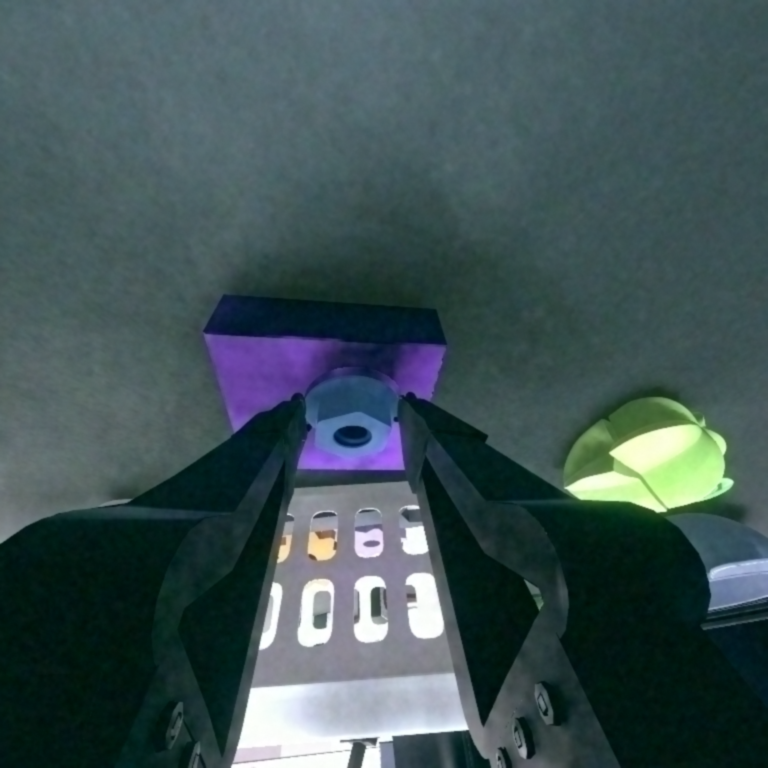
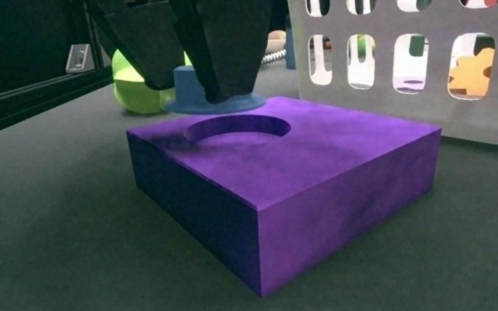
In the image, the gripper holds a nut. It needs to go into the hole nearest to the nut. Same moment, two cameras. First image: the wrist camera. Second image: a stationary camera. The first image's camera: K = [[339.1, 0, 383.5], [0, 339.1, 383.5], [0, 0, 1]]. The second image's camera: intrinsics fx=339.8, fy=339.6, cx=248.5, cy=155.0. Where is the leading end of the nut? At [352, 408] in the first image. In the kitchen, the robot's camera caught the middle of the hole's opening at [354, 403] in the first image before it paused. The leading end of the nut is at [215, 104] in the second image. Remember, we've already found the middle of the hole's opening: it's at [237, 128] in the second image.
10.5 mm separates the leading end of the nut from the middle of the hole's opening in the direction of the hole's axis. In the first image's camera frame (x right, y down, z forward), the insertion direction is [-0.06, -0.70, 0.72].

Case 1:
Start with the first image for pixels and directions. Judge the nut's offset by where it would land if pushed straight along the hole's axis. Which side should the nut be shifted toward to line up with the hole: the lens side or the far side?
the far side
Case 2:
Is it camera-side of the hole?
Yes.
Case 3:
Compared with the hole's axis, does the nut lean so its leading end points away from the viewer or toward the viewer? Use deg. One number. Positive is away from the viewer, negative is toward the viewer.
-2
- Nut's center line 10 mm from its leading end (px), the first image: [352, 431]
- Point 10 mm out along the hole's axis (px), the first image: [354, 423]
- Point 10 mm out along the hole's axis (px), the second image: [235, 101]
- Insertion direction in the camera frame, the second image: [0.05, 0.93, 0.37]
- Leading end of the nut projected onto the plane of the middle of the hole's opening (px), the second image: [218, 134]
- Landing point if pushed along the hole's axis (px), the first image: [352, 387]
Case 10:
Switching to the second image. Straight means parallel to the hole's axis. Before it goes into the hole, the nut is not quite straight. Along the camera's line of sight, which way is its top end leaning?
Away from the camera
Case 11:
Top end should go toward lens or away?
toward
